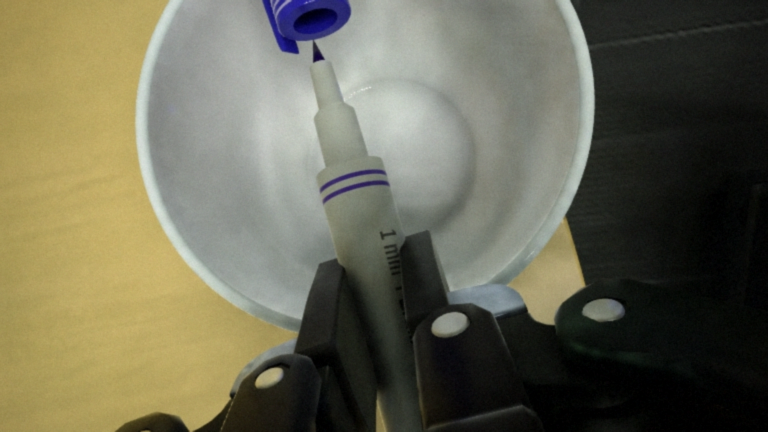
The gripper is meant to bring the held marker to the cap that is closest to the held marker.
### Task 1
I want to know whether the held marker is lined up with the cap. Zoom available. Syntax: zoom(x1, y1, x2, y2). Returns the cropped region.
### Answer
zoom(230, 0, 420, 190)
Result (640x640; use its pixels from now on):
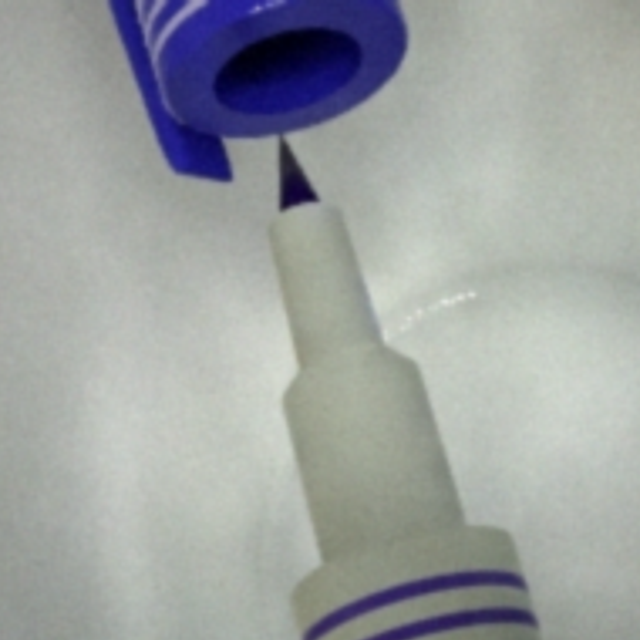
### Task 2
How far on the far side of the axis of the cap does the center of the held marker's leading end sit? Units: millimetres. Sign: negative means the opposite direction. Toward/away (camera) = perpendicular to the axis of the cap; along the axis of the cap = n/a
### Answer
2
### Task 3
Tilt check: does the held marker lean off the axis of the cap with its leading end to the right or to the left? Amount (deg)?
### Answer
1° right
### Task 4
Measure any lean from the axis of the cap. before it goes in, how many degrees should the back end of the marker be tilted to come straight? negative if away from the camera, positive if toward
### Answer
-6°
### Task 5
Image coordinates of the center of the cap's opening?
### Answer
[288, 72]
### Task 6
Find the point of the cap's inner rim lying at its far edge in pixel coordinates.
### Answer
[298, 108]
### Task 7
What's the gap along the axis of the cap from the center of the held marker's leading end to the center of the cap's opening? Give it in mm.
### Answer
3 mm
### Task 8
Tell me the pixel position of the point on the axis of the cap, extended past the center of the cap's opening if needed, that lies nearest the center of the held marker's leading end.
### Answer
[299, 108]
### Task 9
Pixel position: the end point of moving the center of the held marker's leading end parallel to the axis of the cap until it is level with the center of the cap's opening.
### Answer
[267, 92]
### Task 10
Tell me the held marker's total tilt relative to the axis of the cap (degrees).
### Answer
6
